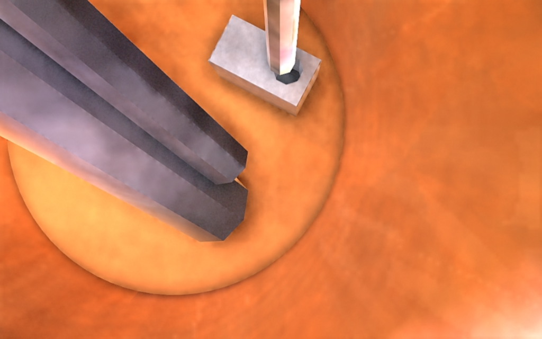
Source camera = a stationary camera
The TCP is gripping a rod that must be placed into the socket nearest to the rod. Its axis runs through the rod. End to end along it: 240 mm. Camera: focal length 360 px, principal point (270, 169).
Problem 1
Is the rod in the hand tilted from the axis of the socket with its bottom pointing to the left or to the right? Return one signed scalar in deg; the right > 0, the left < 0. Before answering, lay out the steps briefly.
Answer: Bottom at (281, 62)
20 mm back along its center line: (280, 35)
If it were straight, that would be at (279, 43)
The difference has a component of 1.0 px to the right
At about 3.07 px/mm, that's 1.0 / 3.07 = 0.3 mm
Its rear end leans asin(0.3 / 20) = 1° that way, so its bottom points to the left
=> -1
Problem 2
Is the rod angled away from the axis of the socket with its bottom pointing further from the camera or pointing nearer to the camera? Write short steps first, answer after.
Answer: If it were straight, the rod would be seen about 17° from end-on
It's seen about 25° from end-on
Its rear end leans 25 - 17 = 8° further from the camera, so its bottom points nearer to the camera
=> Nearer
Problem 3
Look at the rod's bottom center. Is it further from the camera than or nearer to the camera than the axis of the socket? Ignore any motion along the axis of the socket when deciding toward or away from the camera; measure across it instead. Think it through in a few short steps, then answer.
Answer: Bottom at (281, 62), socket at (288, 69)
Gap along the axis ≈ 1.6 mm
Pushed straight in, it lands at (281, 63)
Its miss has a component of 6.6 px further from the camera
Scale that way ≈ 2.58 px/mm
Offset = 6.6 / 2.58 = 2.6 mm
=> Further
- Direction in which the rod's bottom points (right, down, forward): [0.05, 0.14, 0.99]
